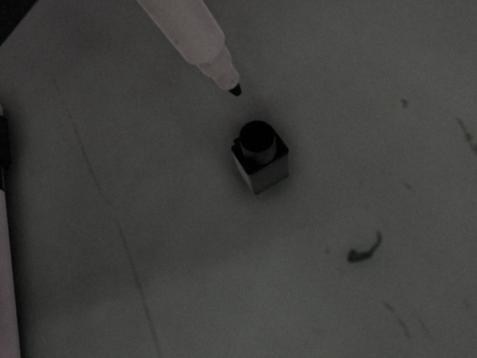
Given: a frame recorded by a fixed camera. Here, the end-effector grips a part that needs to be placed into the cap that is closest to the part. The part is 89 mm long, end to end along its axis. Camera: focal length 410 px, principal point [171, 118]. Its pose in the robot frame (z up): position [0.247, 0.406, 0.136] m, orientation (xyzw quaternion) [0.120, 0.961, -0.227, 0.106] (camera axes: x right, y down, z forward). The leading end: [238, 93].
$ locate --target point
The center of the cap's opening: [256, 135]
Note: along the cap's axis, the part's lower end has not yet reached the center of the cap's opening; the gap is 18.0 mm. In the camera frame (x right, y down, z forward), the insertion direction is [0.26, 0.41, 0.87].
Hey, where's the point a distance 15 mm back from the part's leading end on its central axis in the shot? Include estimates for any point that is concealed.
[210, 55]
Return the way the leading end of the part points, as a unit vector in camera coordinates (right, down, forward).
[0.49, 0.47, 0.73]
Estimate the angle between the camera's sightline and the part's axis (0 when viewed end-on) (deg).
40 degrees
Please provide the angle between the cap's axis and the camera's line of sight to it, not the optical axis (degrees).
22 degrees
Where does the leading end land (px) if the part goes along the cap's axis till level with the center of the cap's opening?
[246, 124]
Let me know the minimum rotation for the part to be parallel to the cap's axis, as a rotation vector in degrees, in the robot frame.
[-9, -13, 0]
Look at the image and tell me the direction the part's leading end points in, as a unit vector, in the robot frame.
[-0.23, 0.16, -0.96]
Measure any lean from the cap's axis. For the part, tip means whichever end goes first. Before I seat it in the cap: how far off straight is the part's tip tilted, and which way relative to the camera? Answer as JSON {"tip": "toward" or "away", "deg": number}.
{"tip": "toward", "deg": 9}
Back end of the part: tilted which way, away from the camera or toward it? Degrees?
Away from the camera, 9°
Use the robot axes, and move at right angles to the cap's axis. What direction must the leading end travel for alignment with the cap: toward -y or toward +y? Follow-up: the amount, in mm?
+y, 4.0 mm
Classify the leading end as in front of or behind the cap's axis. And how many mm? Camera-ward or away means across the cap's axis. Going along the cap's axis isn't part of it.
Behind, 3.9 mm
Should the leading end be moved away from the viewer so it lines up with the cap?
No
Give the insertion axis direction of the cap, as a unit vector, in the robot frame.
[0.00, 0.00, -1.00]
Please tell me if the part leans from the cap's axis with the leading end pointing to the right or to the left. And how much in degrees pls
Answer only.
Right, 14 degrees
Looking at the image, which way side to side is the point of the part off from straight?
Right
